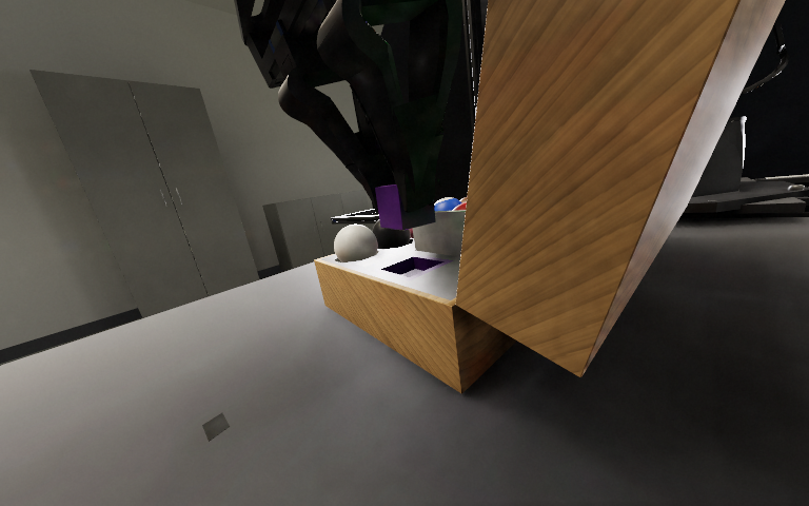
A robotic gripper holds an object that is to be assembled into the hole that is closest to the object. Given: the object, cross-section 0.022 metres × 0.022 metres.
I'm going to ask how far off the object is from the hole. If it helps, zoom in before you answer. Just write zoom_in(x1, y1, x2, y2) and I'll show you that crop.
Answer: zoom_in(350, 190, 460, 300)
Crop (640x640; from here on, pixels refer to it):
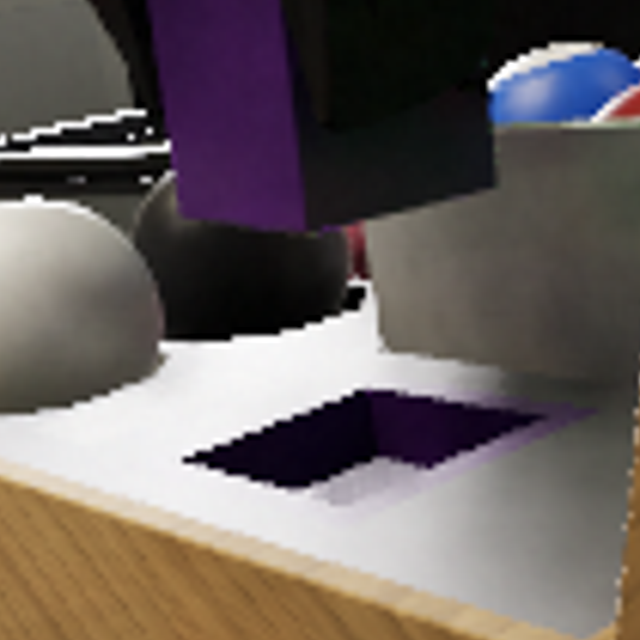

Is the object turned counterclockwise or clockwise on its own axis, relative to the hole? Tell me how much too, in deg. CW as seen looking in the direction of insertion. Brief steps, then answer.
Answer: Across its leading end, its midline runs from (238, 228) to (426, 184)
Matched to the hole, that would run from (242, 228) to (421, 184)
So it's rolled about 3° clockwise
So: 3 degrees clockwise

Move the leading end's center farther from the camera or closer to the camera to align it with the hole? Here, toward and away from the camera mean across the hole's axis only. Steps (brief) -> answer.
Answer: Leading end at (336, 205), hole at (357, 439)
Gap along the axis ≈ 21.2 mm
Pushed straight in, it lands at (368, 419)
Its miss has a component of 18.1 px farther from the camera
Scale that way ≈ 3.11 px/mm
Offset = 18.1 / 3.11 = 5.8 mm
So: Closer

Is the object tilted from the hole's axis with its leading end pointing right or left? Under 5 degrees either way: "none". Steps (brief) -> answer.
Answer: Leading end at (336, 205)
10 mm back along its center line: (323, 98)
If it were straight, that would be at (320, 98)
The difference has a component of 3.2 px right
At about 10.86 px/mm, that's 3.2 / 10.86 = 0.3 mm
Its rear end leans asin(0.3 / 10) = 2° that way, so its leading end points left
So: none
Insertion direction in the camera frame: [0.15, 0.96, 0.25]
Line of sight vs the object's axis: 81 degrees
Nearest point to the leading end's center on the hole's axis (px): (323, 217)
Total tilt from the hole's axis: 2 degrees
